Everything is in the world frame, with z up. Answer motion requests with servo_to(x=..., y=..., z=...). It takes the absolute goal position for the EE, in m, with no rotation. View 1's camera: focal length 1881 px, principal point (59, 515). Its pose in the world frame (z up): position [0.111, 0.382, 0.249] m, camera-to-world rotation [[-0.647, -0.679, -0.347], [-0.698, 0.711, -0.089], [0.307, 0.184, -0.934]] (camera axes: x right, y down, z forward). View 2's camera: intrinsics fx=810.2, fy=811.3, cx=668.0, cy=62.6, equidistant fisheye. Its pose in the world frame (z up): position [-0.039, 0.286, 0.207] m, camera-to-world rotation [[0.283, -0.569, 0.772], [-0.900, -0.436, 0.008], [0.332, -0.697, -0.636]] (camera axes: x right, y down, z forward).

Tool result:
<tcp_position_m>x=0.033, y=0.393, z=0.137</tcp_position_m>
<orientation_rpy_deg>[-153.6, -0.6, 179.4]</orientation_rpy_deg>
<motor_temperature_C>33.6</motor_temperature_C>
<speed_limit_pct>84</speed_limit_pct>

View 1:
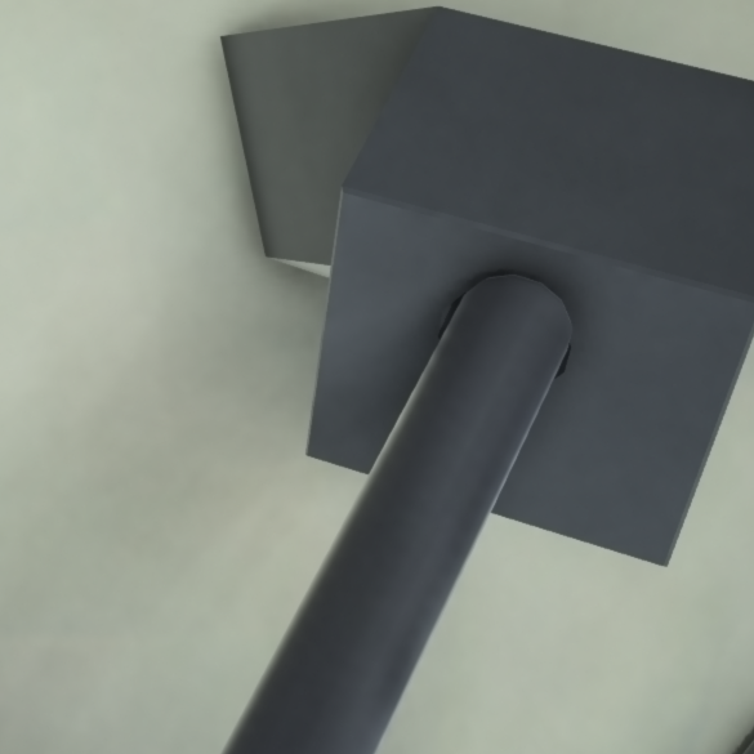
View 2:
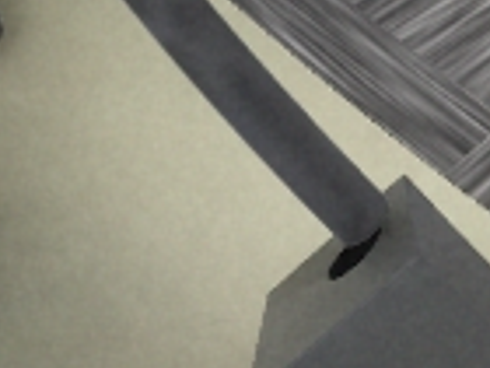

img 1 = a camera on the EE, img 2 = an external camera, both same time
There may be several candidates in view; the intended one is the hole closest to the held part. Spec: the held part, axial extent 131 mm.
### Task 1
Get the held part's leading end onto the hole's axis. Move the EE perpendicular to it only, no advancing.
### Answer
servo_to(x=0.030, y=0.396, z=0.133)
